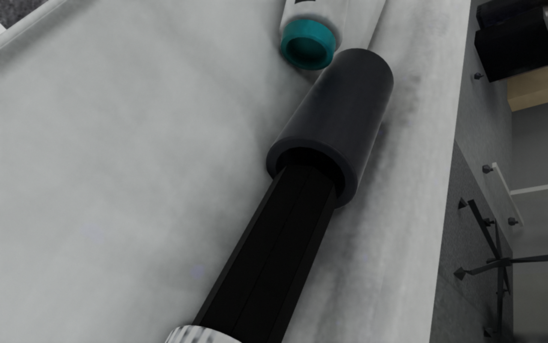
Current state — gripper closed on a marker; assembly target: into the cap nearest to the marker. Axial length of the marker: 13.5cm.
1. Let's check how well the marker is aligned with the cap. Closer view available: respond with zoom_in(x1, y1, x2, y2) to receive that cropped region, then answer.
zoom_in(170, 63, 450, 343)
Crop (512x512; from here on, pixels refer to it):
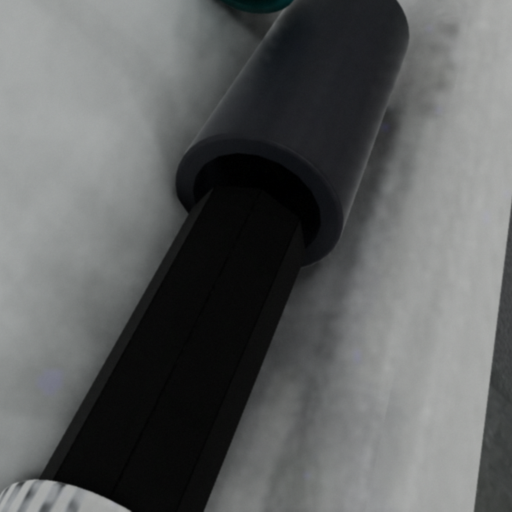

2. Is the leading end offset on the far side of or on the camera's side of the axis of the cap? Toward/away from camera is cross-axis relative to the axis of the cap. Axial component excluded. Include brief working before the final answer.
Leading end at (248, 231), cap at (256, 205)
Gap along the axis ≈ 2.7 mm
Pushed straight in, it lands at (256, 215)
Its miss has a component of 9.5 px away from the camera
Scale that way ≈ 6.07 px/mm
Offset = 9.5 / 6.07 = 1.6 mm
=> far side
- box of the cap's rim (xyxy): [195, 151, 321, 255]
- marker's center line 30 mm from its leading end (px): (139, 455)
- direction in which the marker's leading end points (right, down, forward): [0.37, -0.63, 0.68]
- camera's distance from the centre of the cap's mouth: 9.5 cm
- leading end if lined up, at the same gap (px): (248, 220)
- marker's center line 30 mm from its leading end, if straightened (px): (135, 454)
